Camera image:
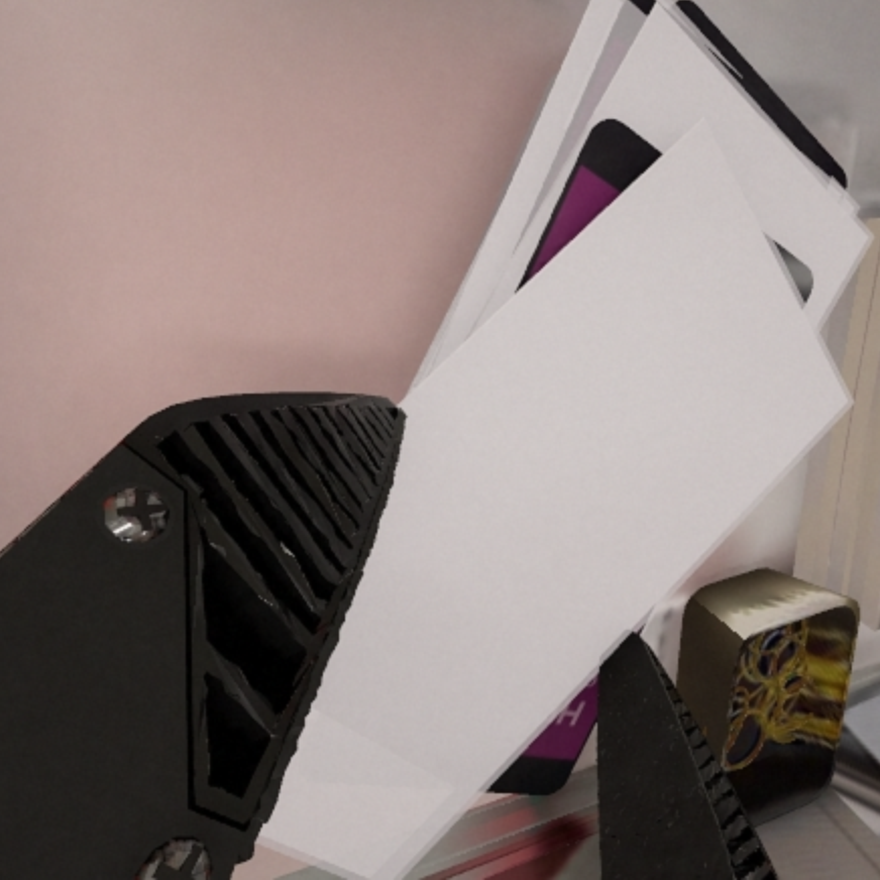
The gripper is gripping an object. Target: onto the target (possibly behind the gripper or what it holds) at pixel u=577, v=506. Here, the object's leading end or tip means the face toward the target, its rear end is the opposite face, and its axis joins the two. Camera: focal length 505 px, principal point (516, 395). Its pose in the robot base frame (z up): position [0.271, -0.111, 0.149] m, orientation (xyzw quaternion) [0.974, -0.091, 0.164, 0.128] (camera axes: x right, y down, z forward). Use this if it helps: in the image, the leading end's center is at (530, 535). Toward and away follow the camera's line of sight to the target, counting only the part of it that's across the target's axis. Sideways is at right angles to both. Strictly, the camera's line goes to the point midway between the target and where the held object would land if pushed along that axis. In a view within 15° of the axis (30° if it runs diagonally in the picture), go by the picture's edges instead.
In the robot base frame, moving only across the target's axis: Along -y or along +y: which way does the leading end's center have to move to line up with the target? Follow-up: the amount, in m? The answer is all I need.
+y, 0.0015 m
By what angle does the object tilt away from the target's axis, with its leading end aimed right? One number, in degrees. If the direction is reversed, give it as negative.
1
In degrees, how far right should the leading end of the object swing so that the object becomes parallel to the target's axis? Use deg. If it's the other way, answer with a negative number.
-1
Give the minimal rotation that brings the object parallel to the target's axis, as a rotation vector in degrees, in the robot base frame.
[-1, 0, 0]
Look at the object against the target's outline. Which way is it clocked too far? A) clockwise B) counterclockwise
A
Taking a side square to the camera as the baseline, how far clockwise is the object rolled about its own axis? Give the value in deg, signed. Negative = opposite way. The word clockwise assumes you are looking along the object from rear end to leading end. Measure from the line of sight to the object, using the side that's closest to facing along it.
-8
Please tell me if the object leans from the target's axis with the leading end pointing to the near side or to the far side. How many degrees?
Near side, 1 degree
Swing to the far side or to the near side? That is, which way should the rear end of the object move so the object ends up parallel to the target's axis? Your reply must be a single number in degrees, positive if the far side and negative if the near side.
-1
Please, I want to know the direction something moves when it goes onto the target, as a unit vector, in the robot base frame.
[0.00, 0.00, -1.00]
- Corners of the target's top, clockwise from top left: (602, 103), (821, 275), (559, 798), (287, 781)
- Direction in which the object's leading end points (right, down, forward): [-0.34, -0.24, 0.91]
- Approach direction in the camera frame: [-0.34, -0.22, 0.91]
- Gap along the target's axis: 0.0031 m
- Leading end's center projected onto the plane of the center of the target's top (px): (525, 529)
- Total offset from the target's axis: 0.0140 m
